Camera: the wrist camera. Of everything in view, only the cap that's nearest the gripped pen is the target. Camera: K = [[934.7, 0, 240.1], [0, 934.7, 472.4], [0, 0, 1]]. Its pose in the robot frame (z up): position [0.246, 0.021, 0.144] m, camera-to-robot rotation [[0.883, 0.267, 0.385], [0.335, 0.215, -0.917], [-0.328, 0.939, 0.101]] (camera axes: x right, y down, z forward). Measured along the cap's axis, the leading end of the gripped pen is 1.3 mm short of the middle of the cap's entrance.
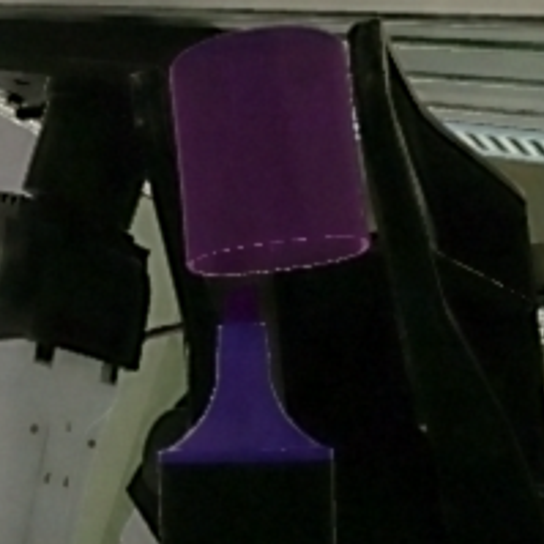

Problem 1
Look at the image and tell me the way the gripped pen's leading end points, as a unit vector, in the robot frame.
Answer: [-0.30, -0.19, -0.93]
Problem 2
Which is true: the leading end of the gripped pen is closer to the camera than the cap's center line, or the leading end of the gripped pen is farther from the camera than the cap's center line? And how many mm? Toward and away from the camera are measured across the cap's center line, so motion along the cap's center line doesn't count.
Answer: farther, 7.7 mm
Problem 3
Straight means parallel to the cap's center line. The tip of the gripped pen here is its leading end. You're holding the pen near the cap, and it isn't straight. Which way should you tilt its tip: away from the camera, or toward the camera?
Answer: away
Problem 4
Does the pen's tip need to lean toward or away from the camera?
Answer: It needs to lean away from the camera.
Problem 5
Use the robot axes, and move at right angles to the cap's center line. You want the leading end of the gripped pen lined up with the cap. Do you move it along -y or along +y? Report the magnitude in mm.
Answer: +y, 8.9 mm
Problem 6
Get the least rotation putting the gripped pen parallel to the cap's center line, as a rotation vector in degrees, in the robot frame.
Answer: [-6, 3, 1]
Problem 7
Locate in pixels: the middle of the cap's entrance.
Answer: [278, 256]
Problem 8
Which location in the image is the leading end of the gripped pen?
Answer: [242, 282]
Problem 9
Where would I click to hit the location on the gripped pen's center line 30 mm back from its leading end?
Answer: [246, 475]
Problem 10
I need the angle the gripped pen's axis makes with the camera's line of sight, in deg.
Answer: 81 degrees
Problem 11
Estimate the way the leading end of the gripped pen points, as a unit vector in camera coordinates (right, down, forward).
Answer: [-0.02, -1.00, -0.04]
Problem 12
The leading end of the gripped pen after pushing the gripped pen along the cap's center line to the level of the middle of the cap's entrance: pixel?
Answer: [241, 274]
